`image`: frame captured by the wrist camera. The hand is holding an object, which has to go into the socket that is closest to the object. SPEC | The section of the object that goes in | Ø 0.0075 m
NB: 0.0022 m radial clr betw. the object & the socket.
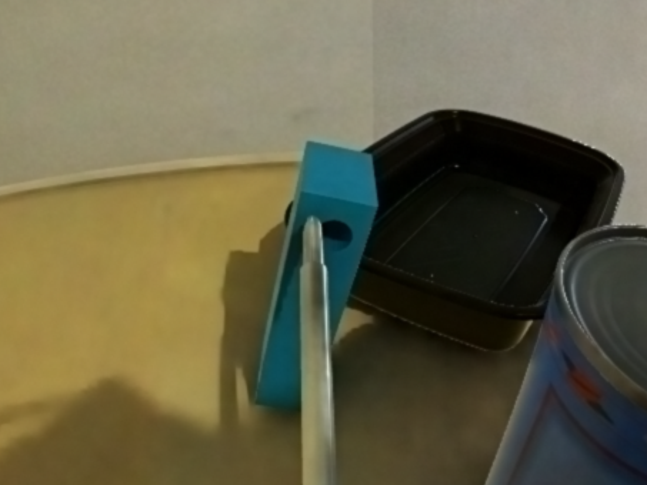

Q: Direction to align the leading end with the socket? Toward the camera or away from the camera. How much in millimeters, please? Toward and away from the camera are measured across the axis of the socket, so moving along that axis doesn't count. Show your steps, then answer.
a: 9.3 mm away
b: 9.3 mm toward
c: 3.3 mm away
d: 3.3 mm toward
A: Leading end at [311, 216], socket at [333, 236]
Gap along the axis ≈ 3.8 mm
Pushed straight in, it lands at [312, 210]
Its miss has a component of 25.0 px toward the camera
Scale that way ≈ 2.7 px/mm
Offset = 25.0 / 2.7 = 9.3 mm
Final answer: a

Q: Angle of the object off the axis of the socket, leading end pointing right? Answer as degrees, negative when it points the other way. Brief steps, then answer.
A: Leading end at [311, 216]
50 mm back along its center line: [316, 354]
If it were straight, that would be at [304, 325]
The difference has a component of 12.9 px right
At about 4.18 px/mm, that's 12.9 / 4.18 = 3.1 mm
Its tail end leans asin(3.1 / 50) = 4° that way, so its leading end points left
Final answer: -4

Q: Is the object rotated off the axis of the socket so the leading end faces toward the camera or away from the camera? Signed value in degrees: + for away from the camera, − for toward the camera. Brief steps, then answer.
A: If it were straight, the object would be seen about 31° from end-on
It's seen about 42° from end-on
Its tail end leans 42 - 31 = 11° away from the camera, so its leading end points toward the camera
Final answer: -11
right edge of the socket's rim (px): [352, 237]
